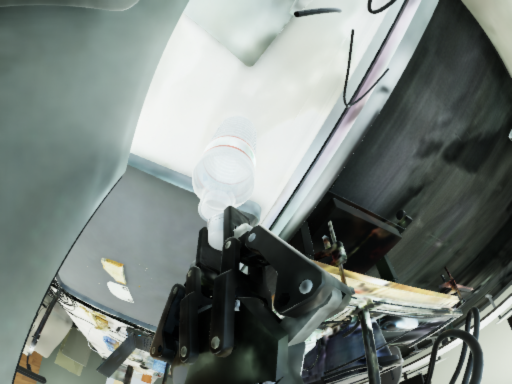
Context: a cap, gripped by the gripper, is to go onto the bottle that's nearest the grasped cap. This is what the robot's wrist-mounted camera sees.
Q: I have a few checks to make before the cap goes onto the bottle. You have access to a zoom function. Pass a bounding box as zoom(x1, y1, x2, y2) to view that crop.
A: zoom(160, 170, 260, 270)
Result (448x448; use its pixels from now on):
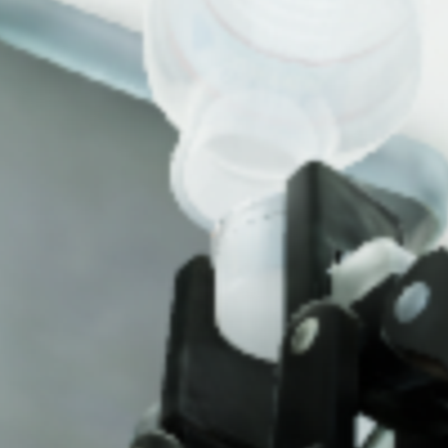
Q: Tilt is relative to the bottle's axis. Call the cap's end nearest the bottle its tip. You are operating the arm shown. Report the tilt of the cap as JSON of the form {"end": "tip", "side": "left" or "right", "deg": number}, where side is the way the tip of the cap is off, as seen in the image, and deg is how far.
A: {"end": "tip", "side": "left", "deg": 10}
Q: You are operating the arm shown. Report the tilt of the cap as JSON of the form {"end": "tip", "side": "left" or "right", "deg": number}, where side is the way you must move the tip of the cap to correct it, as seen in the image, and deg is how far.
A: {"end": "tip", "side": "right", "deg": 10}
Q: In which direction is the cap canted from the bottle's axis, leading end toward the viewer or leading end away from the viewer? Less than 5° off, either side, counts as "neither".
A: neither
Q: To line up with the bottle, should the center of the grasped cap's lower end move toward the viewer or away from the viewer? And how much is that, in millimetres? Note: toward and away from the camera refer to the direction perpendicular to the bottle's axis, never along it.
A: Toward, 8.4 mm
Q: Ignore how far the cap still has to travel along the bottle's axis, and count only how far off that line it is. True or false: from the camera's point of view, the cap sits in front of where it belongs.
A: False
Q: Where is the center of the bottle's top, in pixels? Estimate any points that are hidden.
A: (245, 185)
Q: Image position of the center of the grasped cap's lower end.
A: (287, 247)
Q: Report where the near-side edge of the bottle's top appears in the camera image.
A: (255, 134)
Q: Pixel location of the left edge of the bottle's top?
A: (183, 169)
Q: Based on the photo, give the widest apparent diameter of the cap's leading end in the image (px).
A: 154 px
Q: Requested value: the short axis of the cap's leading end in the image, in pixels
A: 109 px
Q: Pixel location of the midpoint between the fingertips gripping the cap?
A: (287, 241)
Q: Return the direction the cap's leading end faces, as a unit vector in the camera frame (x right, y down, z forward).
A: [-0.15, -0.60, 0.79]
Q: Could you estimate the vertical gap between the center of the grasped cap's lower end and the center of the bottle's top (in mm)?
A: 3.8 mm
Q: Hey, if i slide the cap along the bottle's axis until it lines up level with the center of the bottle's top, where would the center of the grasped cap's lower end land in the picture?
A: (290, 233)
